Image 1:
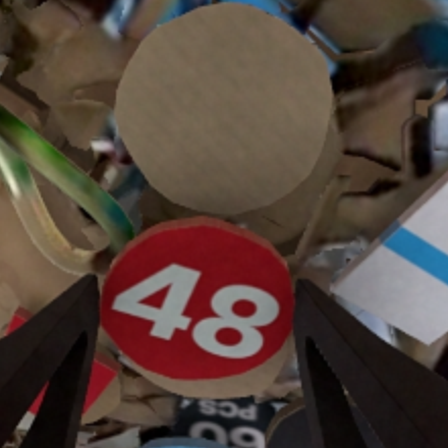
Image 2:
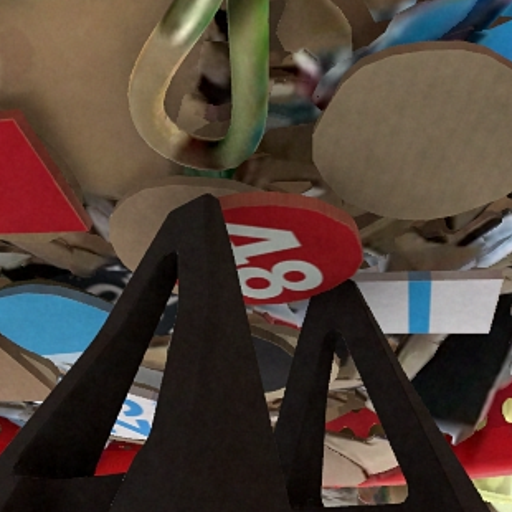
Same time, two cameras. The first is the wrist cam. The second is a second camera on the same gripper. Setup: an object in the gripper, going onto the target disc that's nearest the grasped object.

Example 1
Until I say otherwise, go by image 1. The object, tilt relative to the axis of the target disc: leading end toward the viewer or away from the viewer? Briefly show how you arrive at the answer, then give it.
If it were straight, the object would be seen about 43° from end-on
It's seen about 42° from end-on
Its back end leans 43 - 42 = 1° toward the viewer, so its leading end points away from the viewer
Answer: Away
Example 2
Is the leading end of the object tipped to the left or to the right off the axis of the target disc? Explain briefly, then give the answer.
Leading end at (195, 301)
10 mm back along its center line: (195, 328)
If it were straight, that would be at (189, 327)
The difference has a component of 5.9 px to the right
At about 3.79 px/mm, that's 5.9 / 3.79 = 1.6 mm
Its back end leans asin(1.6 / 10) = 9° that way, so its leading end points to the left
Answer: Left
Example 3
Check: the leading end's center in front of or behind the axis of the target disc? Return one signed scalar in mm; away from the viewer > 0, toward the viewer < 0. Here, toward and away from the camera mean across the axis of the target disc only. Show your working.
Image 1: leading end at (195, 301), target disc at (197, 337)
Image 2: leading end at (259, 249), target disc at (208, 252)
Let g be the gap along the axis, d the offset away from image 1's camera, and s the offset to the right in image 1
s ≈ -3.0 mm
In image 1 it looks -9.1 mm out along the axis: 0.74 g + 0.68 d + 0.01 s = -9.1
In image 2 it looks 13.6 mm across the axis (right is positive): -0.71 d + 0.7 s = 13.6
Solving: g = 8.1 mm, d = -22.1 mm
Answer: -22.1
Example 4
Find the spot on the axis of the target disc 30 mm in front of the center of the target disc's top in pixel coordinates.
(179, 424)
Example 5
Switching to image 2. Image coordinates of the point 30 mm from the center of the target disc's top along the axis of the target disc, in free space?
(188, 340)
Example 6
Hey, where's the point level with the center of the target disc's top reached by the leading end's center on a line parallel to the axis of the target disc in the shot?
(263, 227)
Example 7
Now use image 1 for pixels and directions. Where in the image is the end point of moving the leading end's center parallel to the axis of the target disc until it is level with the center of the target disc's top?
(199, 283)
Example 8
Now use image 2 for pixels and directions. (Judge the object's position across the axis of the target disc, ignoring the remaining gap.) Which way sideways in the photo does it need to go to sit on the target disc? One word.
left
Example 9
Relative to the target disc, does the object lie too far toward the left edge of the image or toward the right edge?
It lies too far toward the right edge.
